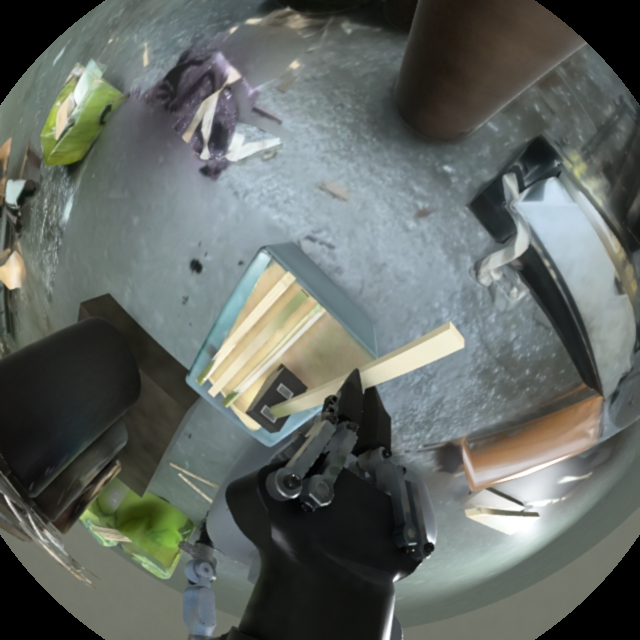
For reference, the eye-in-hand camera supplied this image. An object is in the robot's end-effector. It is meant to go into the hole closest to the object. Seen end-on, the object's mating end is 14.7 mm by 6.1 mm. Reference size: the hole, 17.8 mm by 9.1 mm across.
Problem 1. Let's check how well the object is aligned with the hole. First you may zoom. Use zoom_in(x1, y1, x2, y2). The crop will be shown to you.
zoom_in(230, 370, 330, 470)
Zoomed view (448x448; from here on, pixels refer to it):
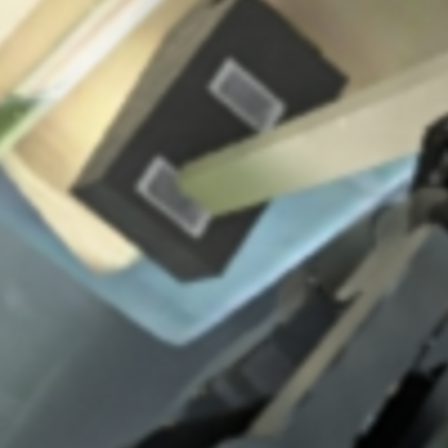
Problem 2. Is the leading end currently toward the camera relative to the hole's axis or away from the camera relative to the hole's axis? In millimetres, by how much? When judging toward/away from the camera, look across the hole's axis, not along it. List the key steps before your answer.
Leading end at (197, 191), hole at (177, 197)
Gap along the axis ≈ 3.8 mm
Pushed straight in, it lands at (192, 193)
Its miss has a component of 15.4 px away from the camera
Scale that way ≈ 3.34 px/mm
Offset = 15.4 / 3.34 = 4.6 mm
Answer: Away, 4.6 mm
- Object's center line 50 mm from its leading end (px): (279, 162)
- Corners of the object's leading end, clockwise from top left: (182, 166), (224, 198), (213, 216), (170, 183)
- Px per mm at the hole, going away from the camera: 3.4
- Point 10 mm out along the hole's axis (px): (191, 192)
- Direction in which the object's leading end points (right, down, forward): [-0.53, 0.43, 0.73]
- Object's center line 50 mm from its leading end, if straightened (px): (280, 162)
